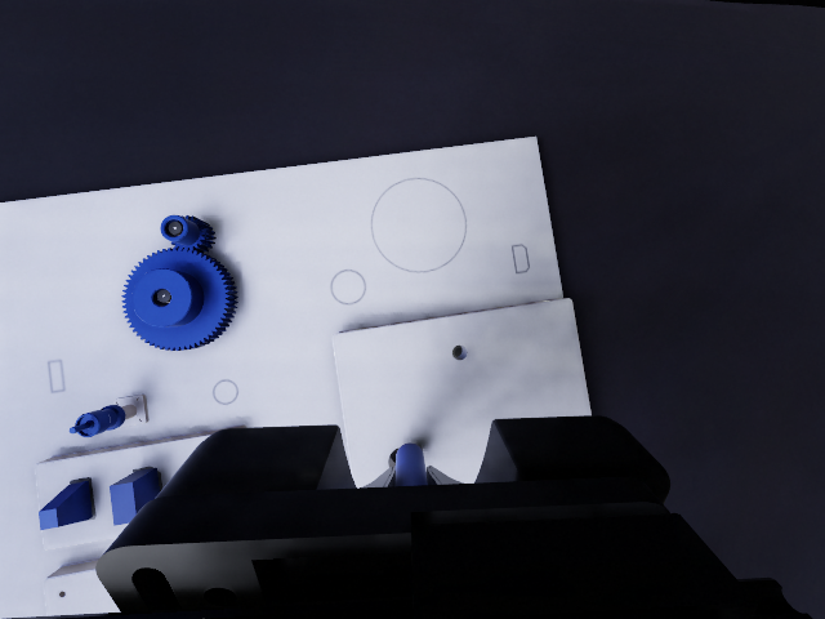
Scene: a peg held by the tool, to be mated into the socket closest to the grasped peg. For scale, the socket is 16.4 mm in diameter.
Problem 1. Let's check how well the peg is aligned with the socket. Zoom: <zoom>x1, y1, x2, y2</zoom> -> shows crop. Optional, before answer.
<zoom>350, 370, 480, 500</zoom>
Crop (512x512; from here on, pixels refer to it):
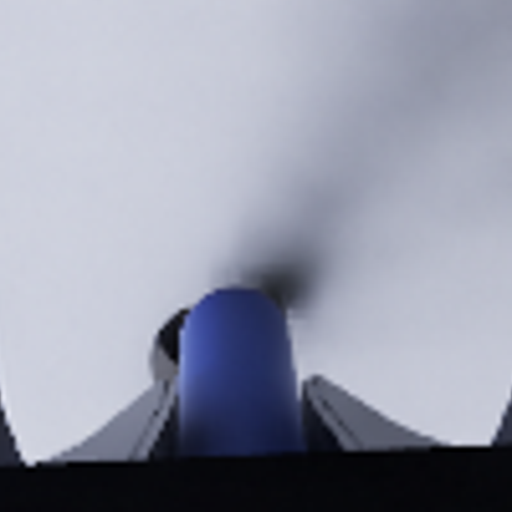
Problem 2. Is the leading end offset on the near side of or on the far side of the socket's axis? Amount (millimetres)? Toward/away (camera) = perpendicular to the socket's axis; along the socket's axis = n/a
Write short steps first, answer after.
Leading end at [235, 339], socket at [207, 360]
Gap along the axis ≈ 7.1 mm
Pushed straight in, it lands at [233, 318]
Its miss has a component of 40.6 px to the near side
Scale that way ≈ 6.72 px/mm
Offset = 40.6 / 6.72 = 6.0 mm
=> near side, 6.0 mm
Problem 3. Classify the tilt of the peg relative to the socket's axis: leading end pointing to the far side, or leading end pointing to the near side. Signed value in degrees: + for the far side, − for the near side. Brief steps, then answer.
If it were straight, the peg would be seen about 25° from end-on
It's seen about 24° from end-on
Its rear end leans 25 - 24 = 1° to the near side, so its leading end points to the far side
=> 1
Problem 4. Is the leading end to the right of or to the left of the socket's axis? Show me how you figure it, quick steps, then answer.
Leading end at [235, 339], socket at [207, 360]
Gap along the axis ≈ 7.1 mm
Pushed straight in, it lands at [233, 318]
Its miss has a component of 28.8 px right
Scale that way ≈ 6.69 px/mm
Offset = 28.8 / 6.69 = 4.3 mm
=> right
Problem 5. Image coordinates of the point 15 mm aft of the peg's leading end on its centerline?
[238, 391]
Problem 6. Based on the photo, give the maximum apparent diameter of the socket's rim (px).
115 px
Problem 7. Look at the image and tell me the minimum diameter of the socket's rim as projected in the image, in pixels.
110 px
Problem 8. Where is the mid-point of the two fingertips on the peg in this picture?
[235, 410]
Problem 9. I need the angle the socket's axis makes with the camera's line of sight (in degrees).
25°
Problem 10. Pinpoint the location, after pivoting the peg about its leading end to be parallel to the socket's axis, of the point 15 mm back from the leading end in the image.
[239, 392]
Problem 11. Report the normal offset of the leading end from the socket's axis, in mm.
7.4 mm
